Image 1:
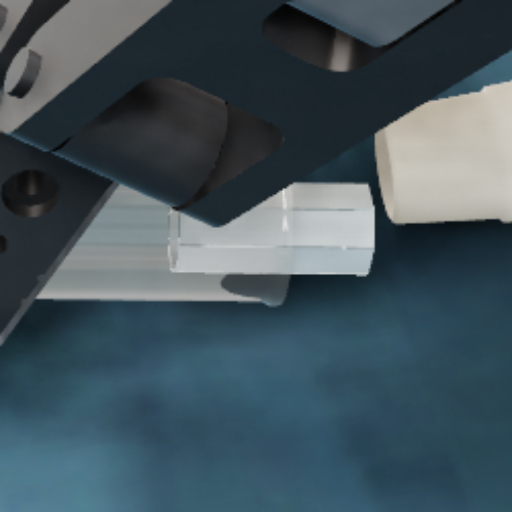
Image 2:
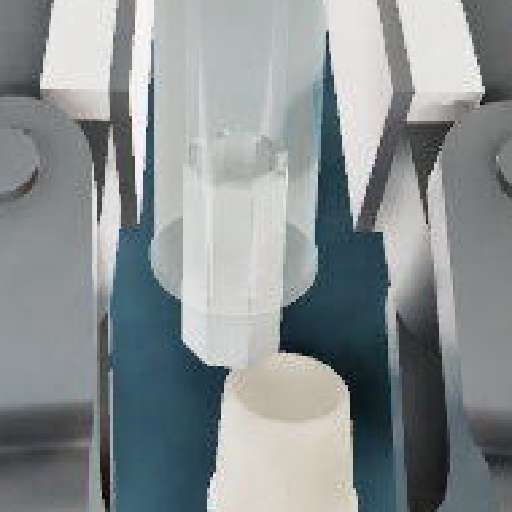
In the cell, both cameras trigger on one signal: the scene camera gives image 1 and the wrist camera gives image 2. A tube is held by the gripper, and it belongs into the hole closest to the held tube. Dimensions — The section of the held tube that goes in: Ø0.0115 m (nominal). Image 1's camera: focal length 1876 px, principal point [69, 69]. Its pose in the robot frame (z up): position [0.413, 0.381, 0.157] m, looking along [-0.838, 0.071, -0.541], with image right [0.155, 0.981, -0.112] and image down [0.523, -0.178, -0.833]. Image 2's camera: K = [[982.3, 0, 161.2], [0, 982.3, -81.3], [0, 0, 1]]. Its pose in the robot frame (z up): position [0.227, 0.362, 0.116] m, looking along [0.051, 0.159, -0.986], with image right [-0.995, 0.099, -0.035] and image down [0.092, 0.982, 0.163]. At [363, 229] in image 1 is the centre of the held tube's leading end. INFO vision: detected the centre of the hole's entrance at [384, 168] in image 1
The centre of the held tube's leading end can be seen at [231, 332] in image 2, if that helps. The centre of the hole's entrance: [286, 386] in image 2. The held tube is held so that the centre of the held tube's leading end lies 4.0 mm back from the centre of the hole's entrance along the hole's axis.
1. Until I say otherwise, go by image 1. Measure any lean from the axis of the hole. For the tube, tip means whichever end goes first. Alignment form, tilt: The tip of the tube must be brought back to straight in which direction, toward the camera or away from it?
The tip must be brought back 7° toward the camera.
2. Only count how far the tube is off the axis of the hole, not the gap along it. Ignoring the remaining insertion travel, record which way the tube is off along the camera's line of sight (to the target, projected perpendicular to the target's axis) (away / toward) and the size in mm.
Toward, 2.2 mm
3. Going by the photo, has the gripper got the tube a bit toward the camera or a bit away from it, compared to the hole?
A bit toward the camera, 2.2 mm.
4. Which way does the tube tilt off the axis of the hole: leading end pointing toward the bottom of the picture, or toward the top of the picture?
Down
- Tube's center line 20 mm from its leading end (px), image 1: [208, 226]
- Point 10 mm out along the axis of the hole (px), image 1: [307, 177]
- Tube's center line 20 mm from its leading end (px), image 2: [235, 191]
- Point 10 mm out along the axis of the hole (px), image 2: [289, 307]
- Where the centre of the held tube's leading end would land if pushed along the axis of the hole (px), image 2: [231, 361]
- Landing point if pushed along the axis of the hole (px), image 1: [394, 225]
